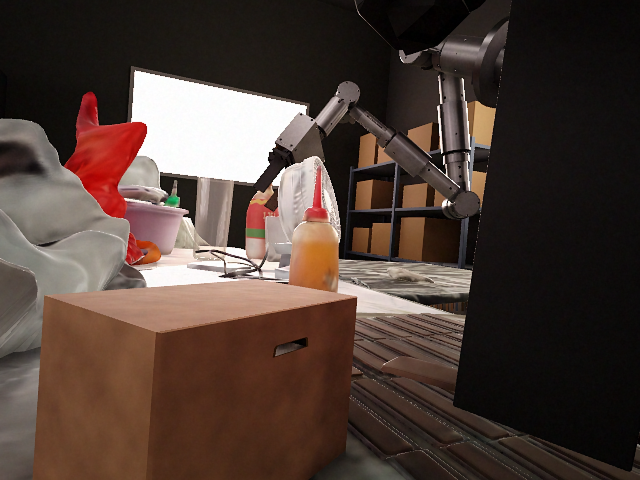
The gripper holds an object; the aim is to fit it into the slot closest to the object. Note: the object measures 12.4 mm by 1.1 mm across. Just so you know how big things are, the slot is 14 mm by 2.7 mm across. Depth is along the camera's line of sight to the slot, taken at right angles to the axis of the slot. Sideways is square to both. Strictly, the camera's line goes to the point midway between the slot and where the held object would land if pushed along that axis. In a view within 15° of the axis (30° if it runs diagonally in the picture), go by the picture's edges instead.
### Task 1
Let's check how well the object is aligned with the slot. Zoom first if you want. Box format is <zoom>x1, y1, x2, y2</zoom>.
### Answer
<zoom>200, 180, 500, 480</zoom>
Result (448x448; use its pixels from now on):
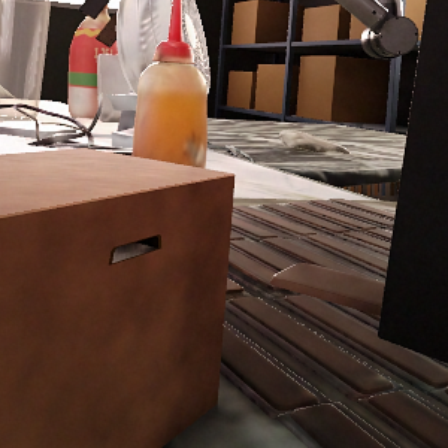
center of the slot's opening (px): (137, 248)
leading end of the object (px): (283, 270)
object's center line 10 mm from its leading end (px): (346, 287)
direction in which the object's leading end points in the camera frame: [-0.82, -0.08, 0.56]
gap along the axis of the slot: 30.3 mm
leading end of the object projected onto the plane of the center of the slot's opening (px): (130, 231)
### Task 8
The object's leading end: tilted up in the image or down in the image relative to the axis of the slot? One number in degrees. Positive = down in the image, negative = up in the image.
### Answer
0
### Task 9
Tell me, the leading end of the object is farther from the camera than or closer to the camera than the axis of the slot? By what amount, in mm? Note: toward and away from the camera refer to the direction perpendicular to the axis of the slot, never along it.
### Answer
3.5 mm closer
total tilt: 0°
